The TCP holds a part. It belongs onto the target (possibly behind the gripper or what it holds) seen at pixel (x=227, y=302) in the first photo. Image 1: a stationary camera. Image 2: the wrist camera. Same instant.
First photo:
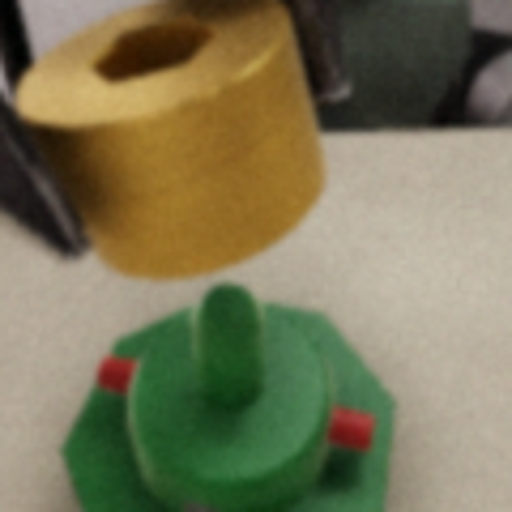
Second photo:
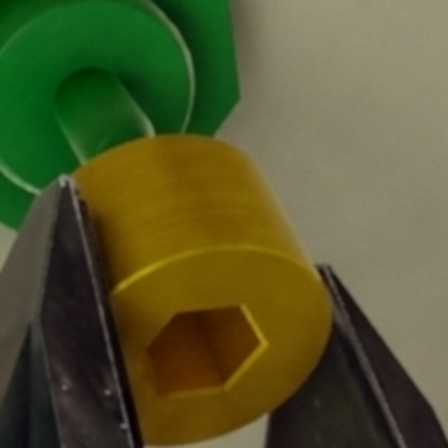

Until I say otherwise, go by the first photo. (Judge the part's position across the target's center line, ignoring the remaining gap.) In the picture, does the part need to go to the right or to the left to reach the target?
It needs to go to the right.
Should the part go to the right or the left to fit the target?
It should go to the right.
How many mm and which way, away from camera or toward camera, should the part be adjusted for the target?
2 mm toward the camera.
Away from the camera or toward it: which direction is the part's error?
Away from the camera.
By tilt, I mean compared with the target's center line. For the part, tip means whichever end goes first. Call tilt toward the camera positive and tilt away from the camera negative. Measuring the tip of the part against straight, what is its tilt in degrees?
+7°
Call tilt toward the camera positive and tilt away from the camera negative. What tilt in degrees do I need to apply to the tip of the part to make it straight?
-7°
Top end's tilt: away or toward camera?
away
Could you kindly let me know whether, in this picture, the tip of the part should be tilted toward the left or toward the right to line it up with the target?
The tip should be tilted toward the left.
